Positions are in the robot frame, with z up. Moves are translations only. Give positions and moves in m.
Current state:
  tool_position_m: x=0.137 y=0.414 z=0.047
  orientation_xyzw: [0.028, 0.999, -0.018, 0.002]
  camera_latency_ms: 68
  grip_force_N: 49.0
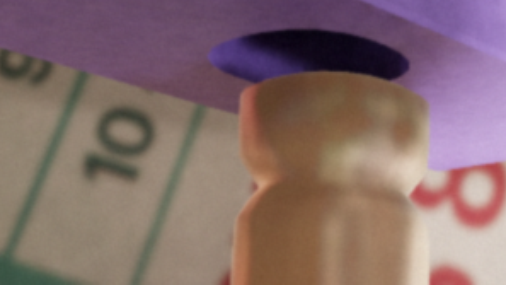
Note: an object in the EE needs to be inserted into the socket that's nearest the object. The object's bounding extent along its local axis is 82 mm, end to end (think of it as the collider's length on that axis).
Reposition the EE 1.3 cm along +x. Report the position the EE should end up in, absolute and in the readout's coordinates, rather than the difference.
x=0.150 y=0.414 z=0.047
